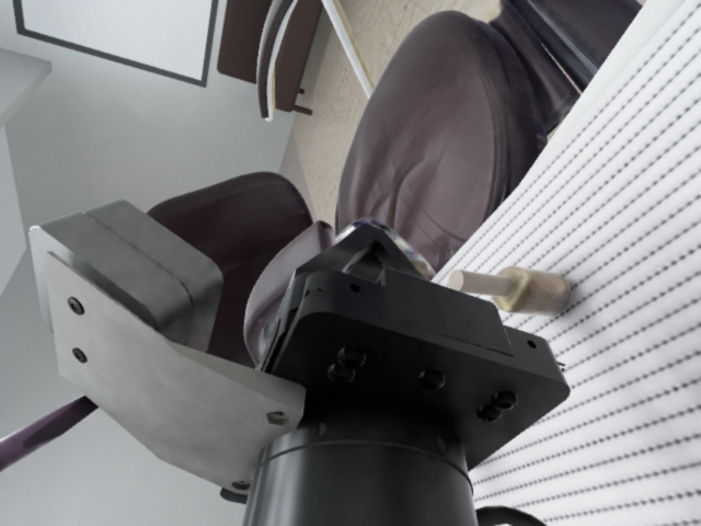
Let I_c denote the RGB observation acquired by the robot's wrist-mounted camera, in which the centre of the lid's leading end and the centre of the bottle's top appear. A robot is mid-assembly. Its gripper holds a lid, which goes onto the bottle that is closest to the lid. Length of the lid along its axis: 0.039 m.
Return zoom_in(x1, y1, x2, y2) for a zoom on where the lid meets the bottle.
zoom_in(350, 210, 520, 380)
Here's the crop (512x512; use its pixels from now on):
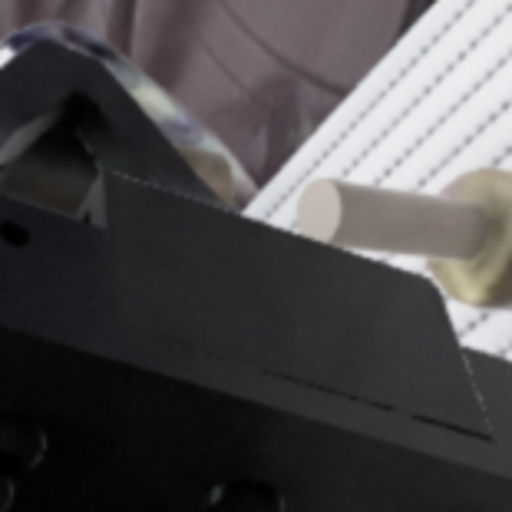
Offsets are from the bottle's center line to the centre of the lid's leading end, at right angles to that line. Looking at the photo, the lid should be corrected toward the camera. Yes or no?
No
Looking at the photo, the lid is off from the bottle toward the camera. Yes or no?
Yes
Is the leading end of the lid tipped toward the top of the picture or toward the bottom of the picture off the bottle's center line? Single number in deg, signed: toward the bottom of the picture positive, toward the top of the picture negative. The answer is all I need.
5
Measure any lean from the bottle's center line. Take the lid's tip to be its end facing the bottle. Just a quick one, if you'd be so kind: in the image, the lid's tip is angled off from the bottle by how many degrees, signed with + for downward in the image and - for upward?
+5°
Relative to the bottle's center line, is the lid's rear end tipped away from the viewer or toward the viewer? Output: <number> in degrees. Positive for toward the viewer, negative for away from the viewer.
-5
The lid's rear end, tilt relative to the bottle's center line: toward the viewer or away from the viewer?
Away
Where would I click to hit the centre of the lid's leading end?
(210,200)
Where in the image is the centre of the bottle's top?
(317,211)
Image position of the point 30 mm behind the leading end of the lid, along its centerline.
(40,162)
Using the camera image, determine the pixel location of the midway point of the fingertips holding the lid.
(41,115)
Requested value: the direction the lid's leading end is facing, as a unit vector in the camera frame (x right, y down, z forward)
[0.92, 0.20, 0.32]
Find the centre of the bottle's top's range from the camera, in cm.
21.1 cm
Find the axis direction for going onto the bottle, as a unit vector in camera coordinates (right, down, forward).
[0.90, 0.12, 0.41]
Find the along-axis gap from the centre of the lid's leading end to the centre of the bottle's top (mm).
25.7 mm
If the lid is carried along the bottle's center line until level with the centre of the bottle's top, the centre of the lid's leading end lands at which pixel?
(335,216)
